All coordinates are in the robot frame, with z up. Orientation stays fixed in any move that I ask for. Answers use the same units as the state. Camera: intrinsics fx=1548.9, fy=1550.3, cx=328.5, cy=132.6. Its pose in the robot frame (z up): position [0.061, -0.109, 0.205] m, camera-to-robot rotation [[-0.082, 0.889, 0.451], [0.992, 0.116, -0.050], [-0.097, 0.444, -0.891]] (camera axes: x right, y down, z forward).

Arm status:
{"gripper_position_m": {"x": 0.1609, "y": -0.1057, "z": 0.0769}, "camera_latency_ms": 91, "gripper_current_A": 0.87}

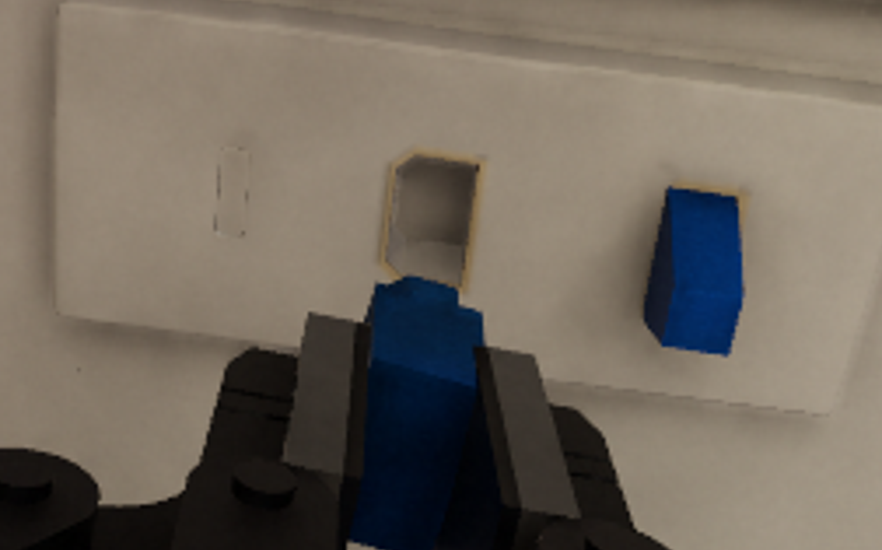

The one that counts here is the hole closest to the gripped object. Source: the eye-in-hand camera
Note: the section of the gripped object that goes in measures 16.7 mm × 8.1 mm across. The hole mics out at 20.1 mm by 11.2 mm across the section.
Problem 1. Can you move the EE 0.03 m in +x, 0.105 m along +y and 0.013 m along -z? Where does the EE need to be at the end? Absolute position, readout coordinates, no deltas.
{"x": 0.1909, "y": -0.0007, "z": 0.0639}
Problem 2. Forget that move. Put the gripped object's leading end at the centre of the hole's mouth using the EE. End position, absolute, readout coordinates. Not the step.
{"x": 0.1678, "y": -0.1034, "z": 0.0366}
